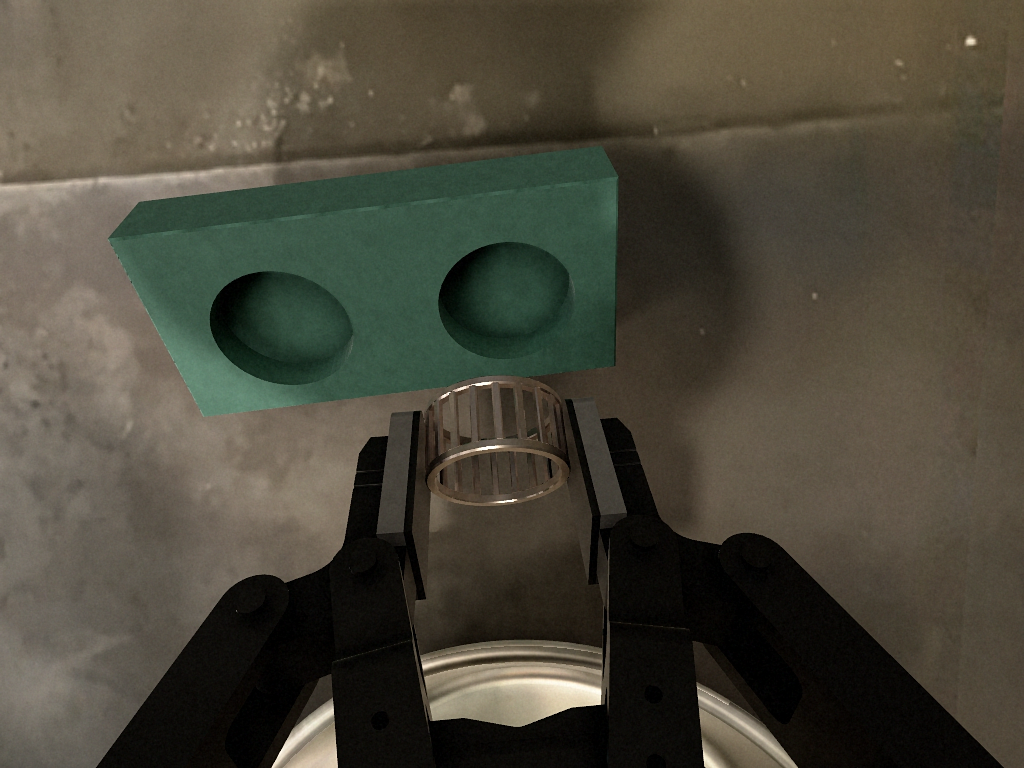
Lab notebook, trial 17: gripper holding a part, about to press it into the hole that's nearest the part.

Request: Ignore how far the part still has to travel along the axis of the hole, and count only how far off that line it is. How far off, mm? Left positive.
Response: 6.8 mm
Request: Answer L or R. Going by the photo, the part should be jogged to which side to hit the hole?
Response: R
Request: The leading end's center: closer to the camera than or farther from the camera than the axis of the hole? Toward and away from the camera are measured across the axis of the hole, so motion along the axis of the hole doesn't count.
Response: Farther
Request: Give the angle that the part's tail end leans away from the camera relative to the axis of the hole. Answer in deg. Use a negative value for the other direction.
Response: 19
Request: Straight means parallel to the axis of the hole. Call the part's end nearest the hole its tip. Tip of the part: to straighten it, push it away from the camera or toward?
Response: Away
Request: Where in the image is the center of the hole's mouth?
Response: [507, 304]
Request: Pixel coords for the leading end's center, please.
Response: [493, 411]
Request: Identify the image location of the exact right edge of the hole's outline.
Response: [575, 296]
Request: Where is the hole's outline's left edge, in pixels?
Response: [439, 312]
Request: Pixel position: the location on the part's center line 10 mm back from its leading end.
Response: [496, 448]
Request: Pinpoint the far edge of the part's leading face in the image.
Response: [498, 441]
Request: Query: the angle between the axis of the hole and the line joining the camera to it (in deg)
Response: 33
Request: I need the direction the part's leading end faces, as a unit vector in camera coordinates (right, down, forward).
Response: [-0.08, -0.85, 0.52]
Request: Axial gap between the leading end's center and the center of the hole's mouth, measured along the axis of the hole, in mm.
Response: 36.0 mm
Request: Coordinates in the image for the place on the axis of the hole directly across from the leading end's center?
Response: [519, 386]
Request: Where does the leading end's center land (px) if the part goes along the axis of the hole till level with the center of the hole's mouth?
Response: [485, 327]
